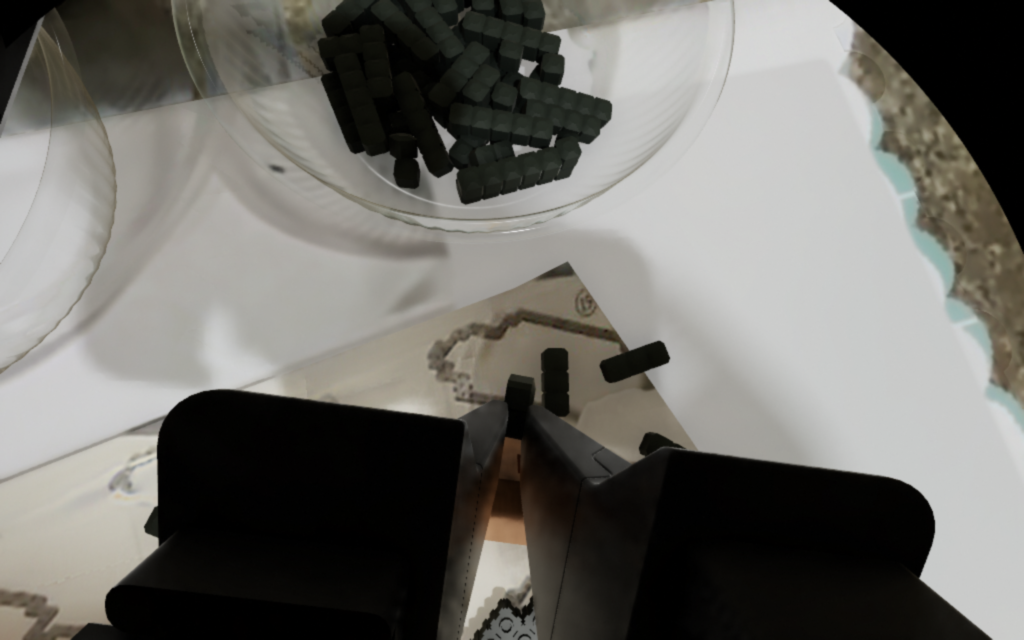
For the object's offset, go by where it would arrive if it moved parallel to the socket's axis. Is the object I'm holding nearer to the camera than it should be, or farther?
It's farther than it should be.

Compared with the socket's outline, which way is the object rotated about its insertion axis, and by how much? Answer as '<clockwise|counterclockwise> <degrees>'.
clockwise 8

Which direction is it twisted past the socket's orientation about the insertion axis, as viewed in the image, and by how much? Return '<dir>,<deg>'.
clockwise,8

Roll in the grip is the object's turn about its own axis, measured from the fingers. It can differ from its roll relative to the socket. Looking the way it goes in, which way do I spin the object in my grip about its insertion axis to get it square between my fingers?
Counterclockwise

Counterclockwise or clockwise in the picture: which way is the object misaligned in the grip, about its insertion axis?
clockwise

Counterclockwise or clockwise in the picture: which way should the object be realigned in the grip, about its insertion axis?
counterclockwise

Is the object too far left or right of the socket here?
left

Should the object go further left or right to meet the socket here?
right
